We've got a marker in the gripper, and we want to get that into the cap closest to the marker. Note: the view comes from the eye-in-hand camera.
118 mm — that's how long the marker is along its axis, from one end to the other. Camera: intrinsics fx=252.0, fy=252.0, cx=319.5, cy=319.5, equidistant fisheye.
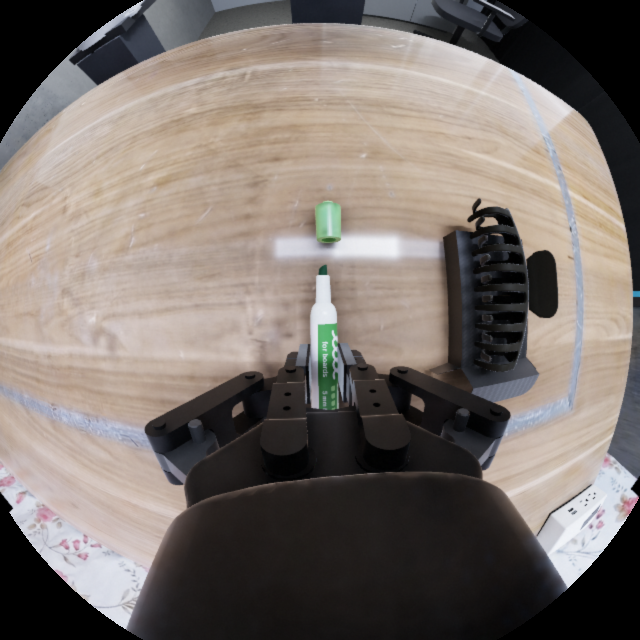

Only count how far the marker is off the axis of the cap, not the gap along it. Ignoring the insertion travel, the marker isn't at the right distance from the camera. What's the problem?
It's too close to the camera.
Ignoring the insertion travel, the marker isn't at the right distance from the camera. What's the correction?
Move it farther from the camera.
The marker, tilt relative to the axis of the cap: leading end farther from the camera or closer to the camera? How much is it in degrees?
Closer, 3°
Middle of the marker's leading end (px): (324,264)
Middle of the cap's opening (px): (328,239)
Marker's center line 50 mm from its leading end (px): (325,346)
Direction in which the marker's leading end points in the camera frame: [-0.02, -1.00, -0.10]
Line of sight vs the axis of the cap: 74°
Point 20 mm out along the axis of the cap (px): (329,270)
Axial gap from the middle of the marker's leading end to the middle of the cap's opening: 17 mm
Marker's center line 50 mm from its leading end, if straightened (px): (325,347)
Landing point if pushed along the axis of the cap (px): (323,236)
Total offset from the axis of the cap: 8 mm
